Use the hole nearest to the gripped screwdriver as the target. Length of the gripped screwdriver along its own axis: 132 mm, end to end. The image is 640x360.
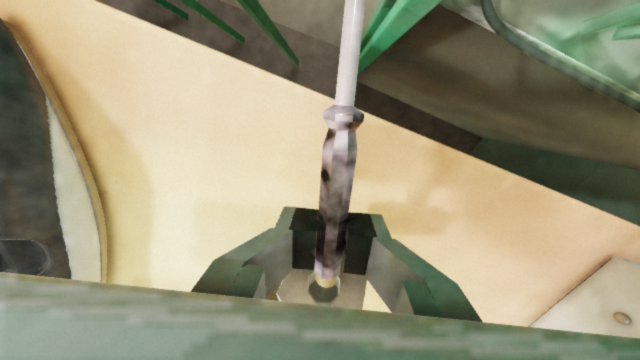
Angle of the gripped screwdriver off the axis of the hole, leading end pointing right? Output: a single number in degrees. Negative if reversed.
-1
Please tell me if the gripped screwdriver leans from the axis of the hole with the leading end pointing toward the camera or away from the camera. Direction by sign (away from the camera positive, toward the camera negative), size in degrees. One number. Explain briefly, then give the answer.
Leading end at (326, 278)
50 mm back along its center line: (336, 180)
If it were straight, that would be at (331, 213)
The difference has a component of 39.0 px away from the camera
At about 2.33 px/mm, that's 39.0 / 2.33 = 16.7 mm
Its tail end leans asin(16.7 / 50) = 20° that way, so its leading end points toward the camera
Final answer: -20
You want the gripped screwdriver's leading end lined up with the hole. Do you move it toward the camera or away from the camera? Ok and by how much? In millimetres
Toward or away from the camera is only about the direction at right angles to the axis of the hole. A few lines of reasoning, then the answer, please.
Leading end at (326, 278), hole at (323, 284)
Gap along the axis ≈ 1.8 mm
Pushed straight in, it lands at (325, 280)
Its miss has a component of 4.3 px away from the camera
Scale that way ≈ 2.31 px/mm
Offset = 4.3 / 2.31 = 1.9 mm
Final answer: toward, 1.9 mm
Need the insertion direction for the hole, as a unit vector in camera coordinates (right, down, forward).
[-0.01, 0.72, 0.69]
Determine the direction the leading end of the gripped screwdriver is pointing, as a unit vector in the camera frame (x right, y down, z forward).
[-0.06, 0.91, 0.41]
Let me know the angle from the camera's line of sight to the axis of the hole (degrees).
18°
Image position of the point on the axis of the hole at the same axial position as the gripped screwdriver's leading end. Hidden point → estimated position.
(323, 282)
